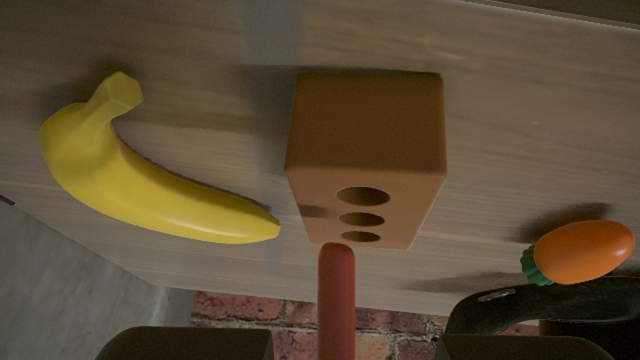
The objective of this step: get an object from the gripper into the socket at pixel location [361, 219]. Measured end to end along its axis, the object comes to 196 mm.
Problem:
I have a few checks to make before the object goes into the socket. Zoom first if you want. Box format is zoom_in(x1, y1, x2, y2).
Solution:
zoom_in(250, 120, 490, 360)
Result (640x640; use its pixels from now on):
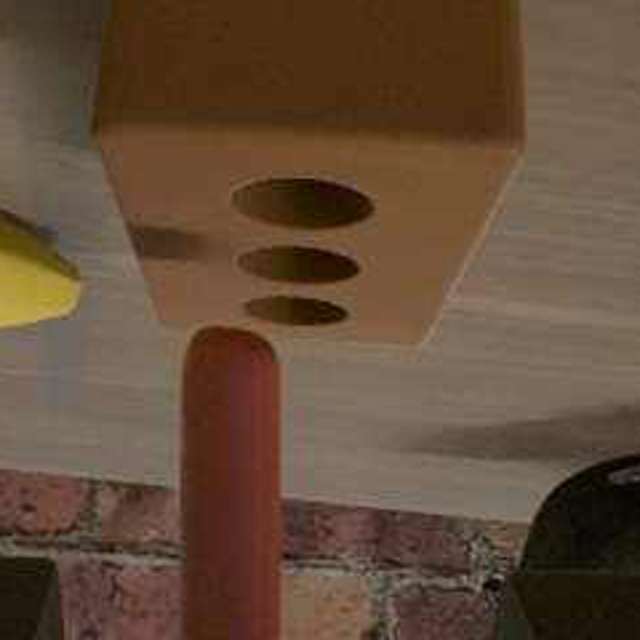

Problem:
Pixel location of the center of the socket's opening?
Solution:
(296, 266)

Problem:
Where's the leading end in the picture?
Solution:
(230, 330)

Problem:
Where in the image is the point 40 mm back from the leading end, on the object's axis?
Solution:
(206, 610)

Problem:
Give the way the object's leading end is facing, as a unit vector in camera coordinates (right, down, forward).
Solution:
[0.10, -0.90, 0.43]

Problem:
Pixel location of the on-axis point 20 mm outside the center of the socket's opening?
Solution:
(290, 388)

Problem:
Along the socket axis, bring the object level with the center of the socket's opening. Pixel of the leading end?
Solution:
(236, 248)

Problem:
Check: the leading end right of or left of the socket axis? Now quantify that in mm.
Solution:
left, 9.8 mm

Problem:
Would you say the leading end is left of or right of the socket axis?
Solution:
left

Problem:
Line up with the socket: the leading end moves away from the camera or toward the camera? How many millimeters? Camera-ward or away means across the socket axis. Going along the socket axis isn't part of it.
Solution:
away, 6.9 mm

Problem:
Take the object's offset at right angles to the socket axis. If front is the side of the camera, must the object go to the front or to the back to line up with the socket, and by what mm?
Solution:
To the back, 6.9 mm.
